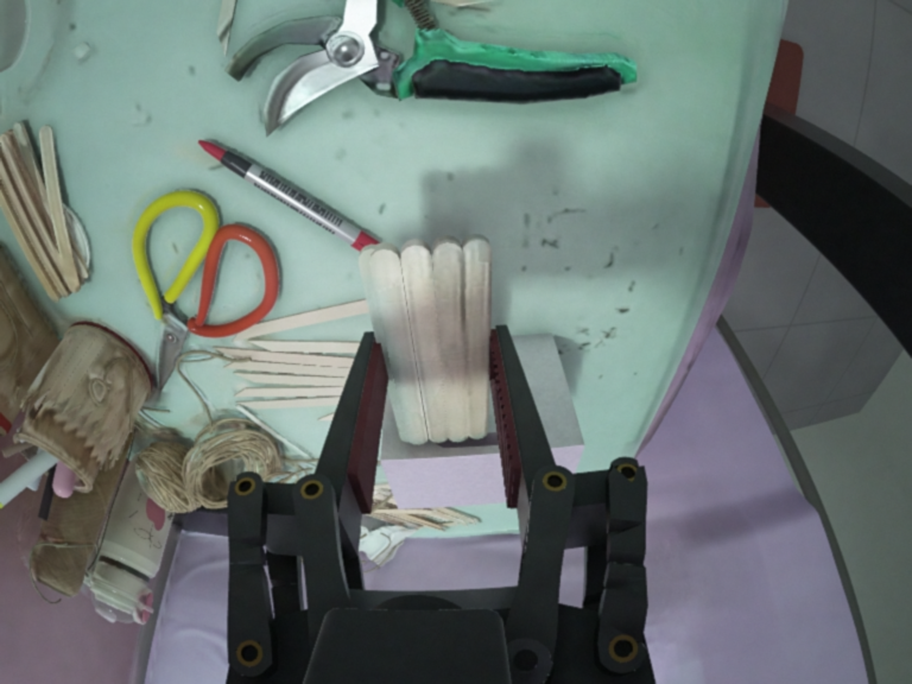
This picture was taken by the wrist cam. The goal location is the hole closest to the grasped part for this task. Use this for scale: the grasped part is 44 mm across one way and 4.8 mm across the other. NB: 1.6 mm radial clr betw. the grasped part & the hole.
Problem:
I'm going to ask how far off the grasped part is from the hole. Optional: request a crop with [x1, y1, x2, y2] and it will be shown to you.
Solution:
[270, 240, 570, 540]
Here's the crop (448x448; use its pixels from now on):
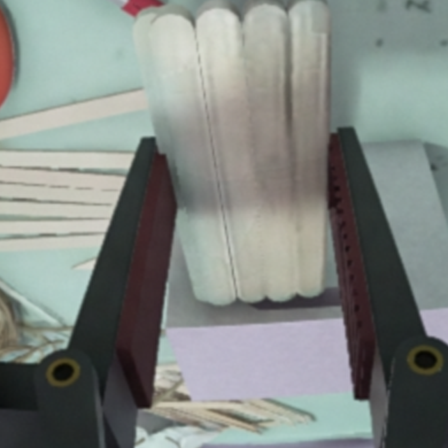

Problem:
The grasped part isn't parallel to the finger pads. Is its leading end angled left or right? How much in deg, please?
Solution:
0 deg

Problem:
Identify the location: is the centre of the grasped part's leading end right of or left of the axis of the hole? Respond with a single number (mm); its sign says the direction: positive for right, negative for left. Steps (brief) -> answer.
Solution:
Leading end at (261, 297), hole at (316, 298)
Gap along the axis ≈ 1.5 mm
Pushed straight in, it lands at (261, 299)
Its miss has a component of 55.2 px left
Scale that way ≈ 2.92 px/mm
Offset = 55.2 / 2.92 = 18.9 mm
=> -18.9

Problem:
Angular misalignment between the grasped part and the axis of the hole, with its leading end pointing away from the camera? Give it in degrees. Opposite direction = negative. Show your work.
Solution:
If it were straight, the grasped part would be seen about 34° from end-on
It's seen about 33° from end-on
Its back end leans 34 - 33 = 1° towards the camera, so its leading end points away from the camera
=> 1

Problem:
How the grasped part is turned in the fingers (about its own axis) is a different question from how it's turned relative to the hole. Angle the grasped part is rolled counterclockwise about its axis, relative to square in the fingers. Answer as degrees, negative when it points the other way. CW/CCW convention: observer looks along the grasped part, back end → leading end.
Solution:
3

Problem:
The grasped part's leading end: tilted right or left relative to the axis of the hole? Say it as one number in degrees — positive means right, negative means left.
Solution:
0

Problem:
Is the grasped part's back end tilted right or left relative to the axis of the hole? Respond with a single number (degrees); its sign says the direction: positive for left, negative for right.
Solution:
0

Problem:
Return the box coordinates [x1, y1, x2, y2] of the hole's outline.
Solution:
[248, 283, 385, 310]

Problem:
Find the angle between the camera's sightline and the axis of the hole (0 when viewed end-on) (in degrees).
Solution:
34 deg

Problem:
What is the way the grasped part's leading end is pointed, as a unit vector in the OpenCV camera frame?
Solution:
[0.04, 0.71, 0.70]

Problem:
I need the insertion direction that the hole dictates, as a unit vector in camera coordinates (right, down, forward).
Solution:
[0.05, 0.73, 0.69]

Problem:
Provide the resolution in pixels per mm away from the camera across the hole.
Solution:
2.4

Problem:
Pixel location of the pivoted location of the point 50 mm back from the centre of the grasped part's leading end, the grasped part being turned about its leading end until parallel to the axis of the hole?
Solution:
(249, 198)

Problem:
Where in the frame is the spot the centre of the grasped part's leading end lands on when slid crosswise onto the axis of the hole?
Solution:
(316, 295)
